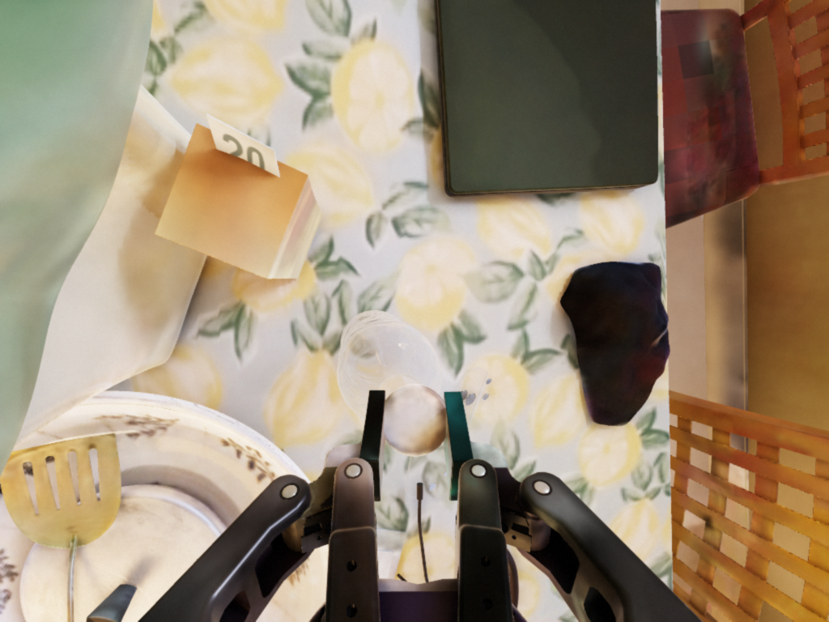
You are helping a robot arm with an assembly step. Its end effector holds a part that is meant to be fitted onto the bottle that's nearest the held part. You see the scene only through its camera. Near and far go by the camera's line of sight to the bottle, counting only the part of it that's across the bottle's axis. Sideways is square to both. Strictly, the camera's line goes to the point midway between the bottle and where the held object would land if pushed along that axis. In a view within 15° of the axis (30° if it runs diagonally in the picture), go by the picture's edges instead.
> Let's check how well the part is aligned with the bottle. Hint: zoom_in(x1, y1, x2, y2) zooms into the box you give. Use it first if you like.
zoom_in(350, 340, 490, 480)
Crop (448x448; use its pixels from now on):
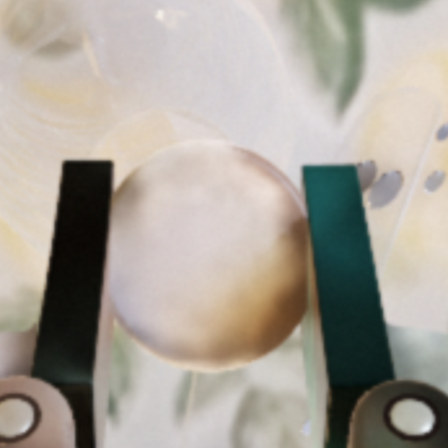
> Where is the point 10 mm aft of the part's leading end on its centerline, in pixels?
(208, 253)
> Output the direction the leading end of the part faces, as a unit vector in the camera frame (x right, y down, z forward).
[-0.01, 0.15, 0.99]
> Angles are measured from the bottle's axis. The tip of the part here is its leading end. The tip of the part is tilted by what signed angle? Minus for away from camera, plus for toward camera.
-15.9°
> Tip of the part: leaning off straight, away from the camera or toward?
Away
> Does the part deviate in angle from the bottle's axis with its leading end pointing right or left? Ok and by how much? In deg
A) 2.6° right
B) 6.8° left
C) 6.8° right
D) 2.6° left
A
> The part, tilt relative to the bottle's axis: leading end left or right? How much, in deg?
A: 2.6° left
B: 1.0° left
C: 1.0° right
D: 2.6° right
D
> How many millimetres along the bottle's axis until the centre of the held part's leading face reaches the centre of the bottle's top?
5.8 mm
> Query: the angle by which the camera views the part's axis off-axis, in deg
6.9°
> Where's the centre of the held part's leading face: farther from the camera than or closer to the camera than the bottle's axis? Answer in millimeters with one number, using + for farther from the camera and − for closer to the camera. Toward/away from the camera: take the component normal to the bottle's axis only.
4.2
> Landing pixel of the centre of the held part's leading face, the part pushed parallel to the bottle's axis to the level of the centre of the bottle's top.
(199, 229)
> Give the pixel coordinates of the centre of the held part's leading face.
(207, 243)
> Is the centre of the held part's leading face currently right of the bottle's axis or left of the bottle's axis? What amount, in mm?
right, 2.0 mm
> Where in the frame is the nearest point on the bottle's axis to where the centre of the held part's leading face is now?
(181, 224)
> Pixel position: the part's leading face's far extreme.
(252, 341)
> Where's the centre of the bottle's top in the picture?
(174, 210)
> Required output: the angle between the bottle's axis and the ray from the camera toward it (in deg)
20.5°
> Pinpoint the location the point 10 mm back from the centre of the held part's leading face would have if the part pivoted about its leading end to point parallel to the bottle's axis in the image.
(220, 271)
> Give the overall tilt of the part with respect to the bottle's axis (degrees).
16.1°
